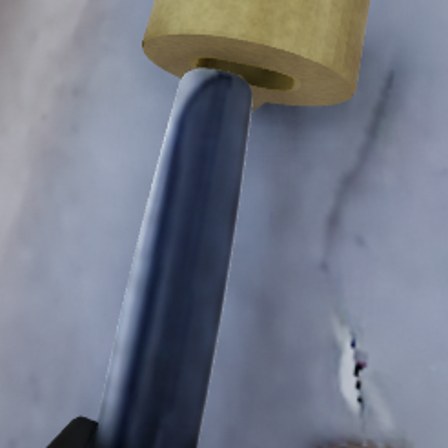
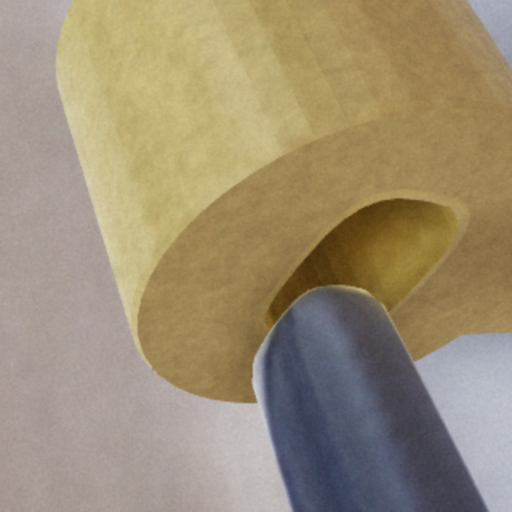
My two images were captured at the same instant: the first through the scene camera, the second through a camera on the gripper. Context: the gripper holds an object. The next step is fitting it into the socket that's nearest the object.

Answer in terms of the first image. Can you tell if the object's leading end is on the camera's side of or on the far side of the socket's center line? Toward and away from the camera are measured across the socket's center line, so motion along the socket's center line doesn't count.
Camera's side
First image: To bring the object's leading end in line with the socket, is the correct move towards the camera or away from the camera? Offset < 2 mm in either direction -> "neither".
Away
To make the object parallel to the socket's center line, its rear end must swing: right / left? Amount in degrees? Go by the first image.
Left, 2 degrees
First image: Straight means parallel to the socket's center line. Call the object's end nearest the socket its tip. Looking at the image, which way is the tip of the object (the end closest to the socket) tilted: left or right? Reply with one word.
left
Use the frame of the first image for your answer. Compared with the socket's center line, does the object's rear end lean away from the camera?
No
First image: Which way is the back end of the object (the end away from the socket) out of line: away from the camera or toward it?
Toward it
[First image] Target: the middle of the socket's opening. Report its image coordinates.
(243, 74)
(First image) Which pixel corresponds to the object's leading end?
(219, 72)
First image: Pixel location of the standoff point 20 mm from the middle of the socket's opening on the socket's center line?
(218, 189)
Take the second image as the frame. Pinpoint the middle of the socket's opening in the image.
(361, 274)
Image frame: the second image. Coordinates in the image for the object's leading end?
(304, 314)
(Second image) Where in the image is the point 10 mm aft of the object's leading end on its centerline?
(347, 420)
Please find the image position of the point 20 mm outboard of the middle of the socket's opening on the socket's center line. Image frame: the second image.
(466, 499)
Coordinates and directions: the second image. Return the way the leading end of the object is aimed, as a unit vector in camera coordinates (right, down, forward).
[-0.31, -0.71, 0.64]
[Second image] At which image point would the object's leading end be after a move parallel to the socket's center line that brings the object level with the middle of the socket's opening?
(298, 299)
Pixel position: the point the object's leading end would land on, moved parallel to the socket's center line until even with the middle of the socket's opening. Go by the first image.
(221, 63)
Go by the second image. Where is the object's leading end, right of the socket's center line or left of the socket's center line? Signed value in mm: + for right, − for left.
-5
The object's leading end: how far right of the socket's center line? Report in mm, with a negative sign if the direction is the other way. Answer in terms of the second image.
-5
